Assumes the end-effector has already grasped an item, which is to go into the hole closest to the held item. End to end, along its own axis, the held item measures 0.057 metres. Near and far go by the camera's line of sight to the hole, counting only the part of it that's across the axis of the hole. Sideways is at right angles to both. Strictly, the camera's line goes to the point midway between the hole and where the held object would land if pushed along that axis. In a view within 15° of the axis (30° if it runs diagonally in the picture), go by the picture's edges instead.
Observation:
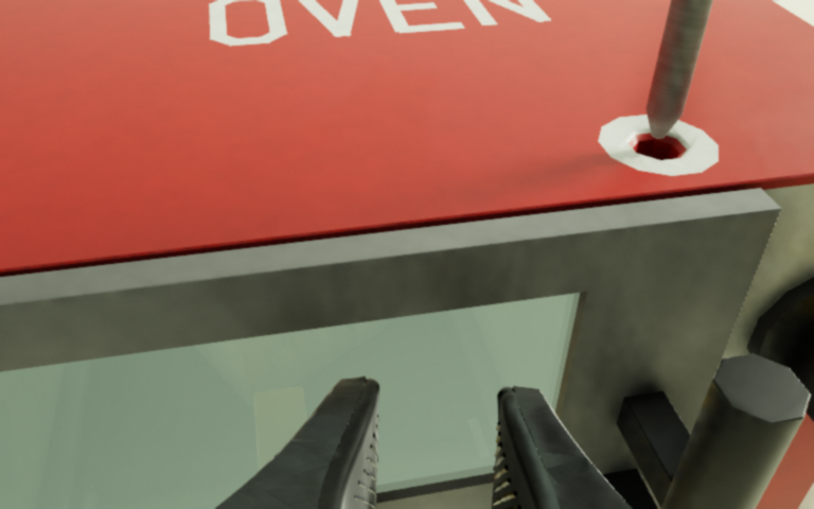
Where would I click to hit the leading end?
(657, 136)

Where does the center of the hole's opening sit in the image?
(658, 143)

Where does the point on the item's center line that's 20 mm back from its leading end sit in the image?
(686, 21)

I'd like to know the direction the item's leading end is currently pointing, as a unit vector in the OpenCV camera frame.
[-0.02, 0.79, 0.61]

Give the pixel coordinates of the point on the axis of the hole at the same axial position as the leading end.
(660, 132)

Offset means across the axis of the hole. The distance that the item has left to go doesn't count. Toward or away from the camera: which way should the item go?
Away from the camera

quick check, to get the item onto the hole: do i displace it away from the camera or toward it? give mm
away from the camera, 1.6 mm

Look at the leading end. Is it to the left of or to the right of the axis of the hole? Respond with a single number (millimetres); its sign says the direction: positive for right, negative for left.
-0.3

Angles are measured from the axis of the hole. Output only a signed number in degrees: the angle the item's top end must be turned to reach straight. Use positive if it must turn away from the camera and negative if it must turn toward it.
-2

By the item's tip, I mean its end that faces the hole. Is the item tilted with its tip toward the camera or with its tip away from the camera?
It's tilted 2° with its tip toward the camera.

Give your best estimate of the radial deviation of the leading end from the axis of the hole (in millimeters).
1.7 mm
